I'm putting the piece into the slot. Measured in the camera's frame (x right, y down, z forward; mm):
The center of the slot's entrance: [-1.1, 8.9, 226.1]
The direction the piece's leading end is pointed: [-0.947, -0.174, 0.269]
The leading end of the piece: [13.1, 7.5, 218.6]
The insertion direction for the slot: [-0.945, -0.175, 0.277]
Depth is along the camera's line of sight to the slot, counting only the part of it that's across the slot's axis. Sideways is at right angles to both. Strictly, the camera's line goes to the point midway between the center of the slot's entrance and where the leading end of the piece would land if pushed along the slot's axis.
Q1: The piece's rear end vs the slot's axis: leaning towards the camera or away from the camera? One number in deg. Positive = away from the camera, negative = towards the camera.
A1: 1
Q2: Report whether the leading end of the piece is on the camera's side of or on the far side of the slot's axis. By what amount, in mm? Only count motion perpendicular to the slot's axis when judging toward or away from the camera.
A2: Camera's side, 3.6 mm
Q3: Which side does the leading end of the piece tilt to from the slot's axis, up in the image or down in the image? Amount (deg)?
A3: 0 deg
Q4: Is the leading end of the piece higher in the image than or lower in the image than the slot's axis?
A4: Higher
